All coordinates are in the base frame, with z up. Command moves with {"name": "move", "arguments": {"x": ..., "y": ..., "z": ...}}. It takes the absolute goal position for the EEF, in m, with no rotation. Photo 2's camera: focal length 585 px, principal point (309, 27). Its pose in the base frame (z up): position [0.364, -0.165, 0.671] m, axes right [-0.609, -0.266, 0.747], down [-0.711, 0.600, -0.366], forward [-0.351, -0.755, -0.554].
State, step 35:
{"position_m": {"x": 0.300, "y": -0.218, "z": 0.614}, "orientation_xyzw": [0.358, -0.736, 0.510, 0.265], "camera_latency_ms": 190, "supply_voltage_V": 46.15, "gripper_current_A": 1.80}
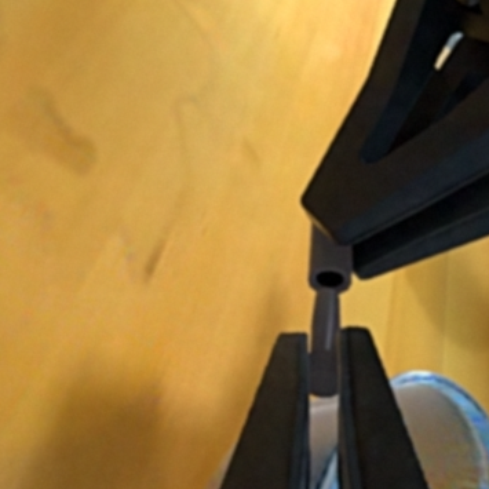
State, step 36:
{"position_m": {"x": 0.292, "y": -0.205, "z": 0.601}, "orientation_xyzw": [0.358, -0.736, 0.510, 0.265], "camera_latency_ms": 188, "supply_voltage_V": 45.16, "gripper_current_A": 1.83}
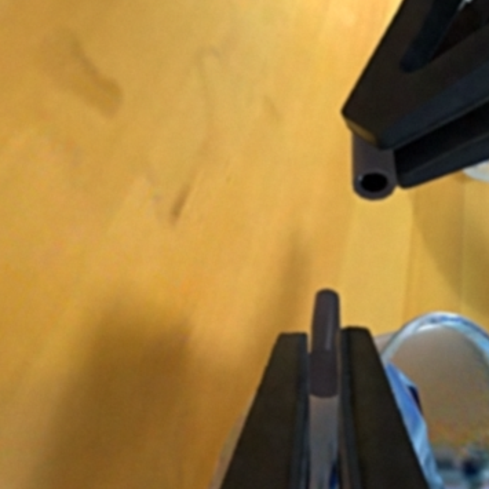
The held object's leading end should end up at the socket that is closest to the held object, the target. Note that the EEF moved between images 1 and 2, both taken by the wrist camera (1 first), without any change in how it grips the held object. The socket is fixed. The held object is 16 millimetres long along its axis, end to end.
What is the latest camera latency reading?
188 ms

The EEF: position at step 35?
{"x": 0.300, "y": -0.218, "z": 0.614}

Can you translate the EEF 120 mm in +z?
{"name": "move", "arguments": {"x": 0.292, "y": -0.205, "z": 0.721}}
